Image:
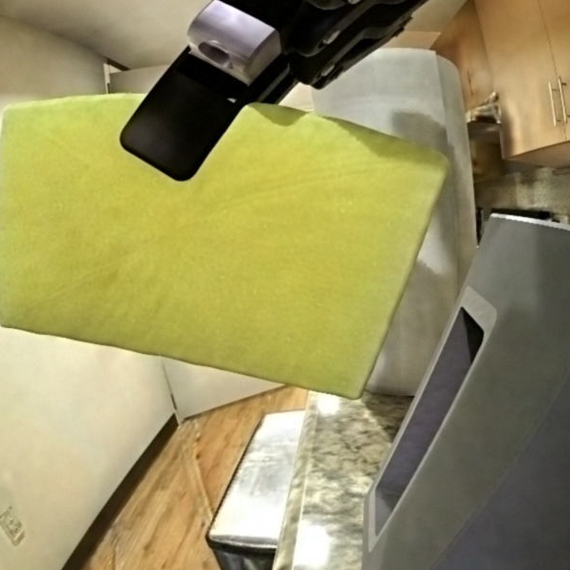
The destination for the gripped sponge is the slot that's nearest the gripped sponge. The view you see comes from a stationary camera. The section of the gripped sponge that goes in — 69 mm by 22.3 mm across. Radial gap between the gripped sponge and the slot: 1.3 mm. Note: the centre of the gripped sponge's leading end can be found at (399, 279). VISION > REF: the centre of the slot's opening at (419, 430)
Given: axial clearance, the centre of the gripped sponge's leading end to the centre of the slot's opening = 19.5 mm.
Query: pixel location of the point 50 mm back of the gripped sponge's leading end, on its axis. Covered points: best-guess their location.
(213, 232)
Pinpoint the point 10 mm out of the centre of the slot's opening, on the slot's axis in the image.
(387, 419)
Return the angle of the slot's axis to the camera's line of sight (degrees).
72°
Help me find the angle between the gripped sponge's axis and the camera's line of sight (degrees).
74°
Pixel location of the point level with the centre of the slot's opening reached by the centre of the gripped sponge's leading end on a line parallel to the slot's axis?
(465, 304)
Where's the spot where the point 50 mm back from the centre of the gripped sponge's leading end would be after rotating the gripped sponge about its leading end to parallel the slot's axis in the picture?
(220, 229)
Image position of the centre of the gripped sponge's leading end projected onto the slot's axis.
(356, 409)
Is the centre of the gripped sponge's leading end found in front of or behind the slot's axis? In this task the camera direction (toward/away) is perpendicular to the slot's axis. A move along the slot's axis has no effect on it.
in front
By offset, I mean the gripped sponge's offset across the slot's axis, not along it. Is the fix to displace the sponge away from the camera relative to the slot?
Yes
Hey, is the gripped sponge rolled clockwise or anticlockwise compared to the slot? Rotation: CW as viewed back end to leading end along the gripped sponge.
clockwise
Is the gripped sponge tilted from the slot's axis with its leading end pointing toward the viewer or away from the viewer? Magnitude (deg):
away, 7°
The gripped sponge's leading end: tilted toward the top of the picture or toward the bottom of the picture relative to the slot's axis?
up
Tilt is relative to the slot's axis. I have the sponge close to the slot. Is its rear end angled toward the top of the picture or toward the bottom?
Bottom
